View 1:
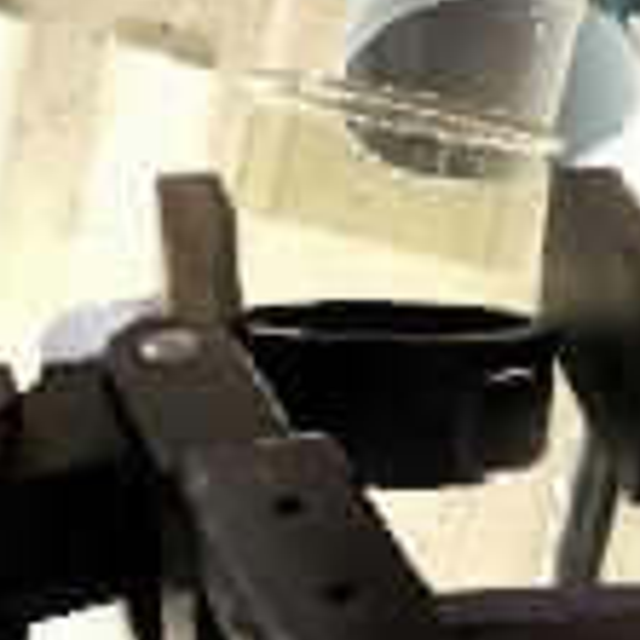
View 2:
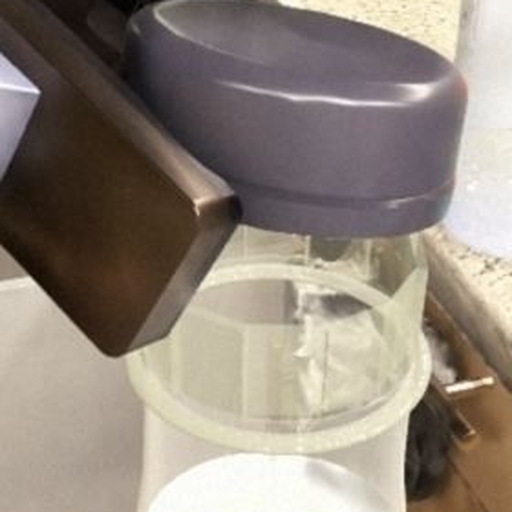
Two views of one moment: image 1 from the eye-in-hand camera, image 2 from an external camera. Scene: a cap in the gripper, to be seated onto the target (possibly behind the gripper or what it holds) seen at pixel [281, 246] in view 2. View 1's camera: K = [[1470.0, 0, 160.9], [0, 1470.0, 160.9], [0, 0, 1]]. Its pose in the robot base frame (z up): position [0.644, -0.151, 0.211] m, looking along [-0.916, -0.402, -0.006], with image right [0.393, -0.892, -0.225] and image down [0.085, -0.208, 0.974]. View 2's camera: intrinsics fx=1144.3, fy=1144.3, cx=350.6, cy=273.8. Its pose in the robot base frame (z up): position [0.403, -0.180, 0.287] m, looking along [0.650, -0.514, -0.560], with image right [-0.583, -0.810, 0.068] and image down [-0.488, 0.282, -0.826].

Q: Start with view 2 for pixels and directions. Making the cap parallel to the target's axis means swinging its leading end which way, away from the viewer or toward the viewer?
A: away

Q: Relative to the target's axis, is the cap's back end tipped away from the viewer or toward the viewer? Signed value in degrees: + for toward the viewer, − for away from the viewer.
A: -10

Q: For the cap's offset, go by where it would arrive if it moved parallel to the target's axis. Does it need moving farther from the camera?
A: No.

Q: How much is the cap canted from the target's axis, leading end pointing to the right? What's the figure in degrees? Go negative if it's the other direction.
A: -7

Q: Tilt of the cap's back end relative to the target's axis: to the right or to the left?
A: right
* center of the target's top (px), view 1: (369,241)
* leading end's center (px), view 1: (381,317)
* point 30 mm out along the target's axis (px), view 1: (311,493)
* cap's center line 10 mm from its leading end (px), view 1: (381,404)
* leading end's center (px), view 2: (280,170)
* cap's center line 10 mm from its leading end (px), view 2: (294,88)
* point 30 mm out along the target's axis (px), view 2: (291,4)
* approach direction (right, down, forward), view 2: [-0.07, 0.83, 0.56]
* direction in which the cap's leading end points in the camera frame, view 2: [-0.19, 0.90, 0.39]
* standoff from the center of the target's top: 8.1 mm
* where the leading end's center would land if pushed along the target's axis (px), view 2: (278,228)
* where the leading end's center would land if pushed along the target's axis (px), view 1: (397,248)
